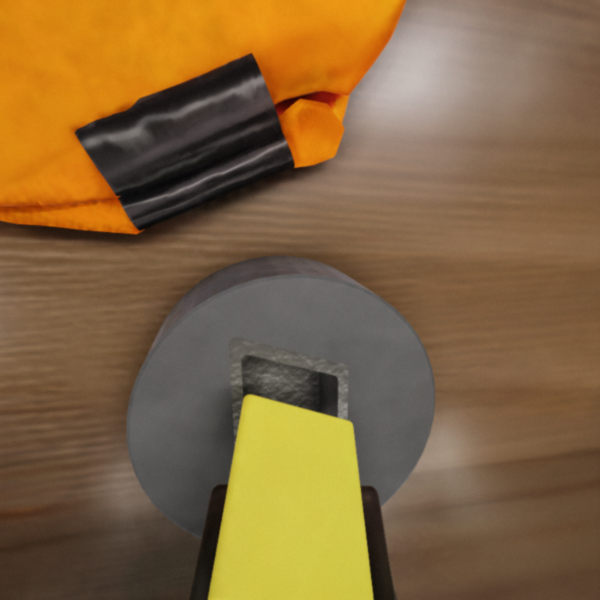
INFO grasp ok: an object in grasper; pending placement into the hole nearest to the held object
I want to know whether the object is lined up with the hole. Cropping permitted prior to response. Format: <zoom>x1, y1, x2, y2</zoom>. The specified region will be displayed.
<zoom>90, 240, 450, 600</zoom>
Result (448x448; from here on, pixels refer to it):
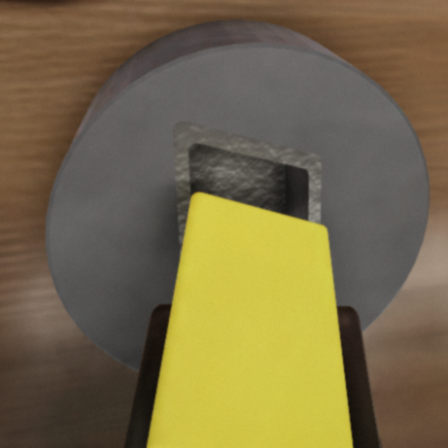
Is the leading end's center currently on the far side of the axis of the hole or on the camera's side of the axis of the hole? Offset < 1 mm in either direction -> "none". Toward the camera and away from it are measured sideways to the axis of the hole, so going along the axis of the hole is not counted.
none
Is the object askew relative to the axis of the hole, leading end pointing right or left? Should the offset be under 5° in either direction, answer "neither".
right
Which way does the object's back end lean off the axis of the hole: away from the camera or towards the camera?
away
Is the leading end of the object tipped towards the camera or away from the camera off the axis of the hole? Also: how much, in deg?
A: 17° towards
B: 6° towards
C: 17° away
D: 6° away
A
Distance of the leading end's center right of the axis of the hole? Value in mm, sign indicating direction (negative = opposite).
0
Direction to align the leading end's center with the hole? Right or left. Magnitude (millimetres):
0 mm
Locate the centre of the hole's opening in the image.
(252, 233)
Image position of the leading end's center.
(260, 267)
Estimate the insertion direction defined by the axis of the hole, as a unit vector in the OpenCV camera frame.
[-0.19, -0.26, 0.95]
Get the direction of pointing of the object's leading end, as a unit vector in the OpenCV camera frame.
[0.02, -0.57, 0.82]
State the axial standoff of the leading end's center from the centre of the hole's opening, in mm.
13
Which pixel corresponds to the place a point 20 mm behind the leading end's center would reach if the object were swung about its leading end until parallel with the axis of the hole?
(281, 340)
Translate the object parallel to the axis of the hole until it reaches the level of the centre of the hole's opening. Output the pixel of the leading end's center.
(250, 233)
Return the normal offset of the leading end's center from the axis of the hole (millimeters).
1
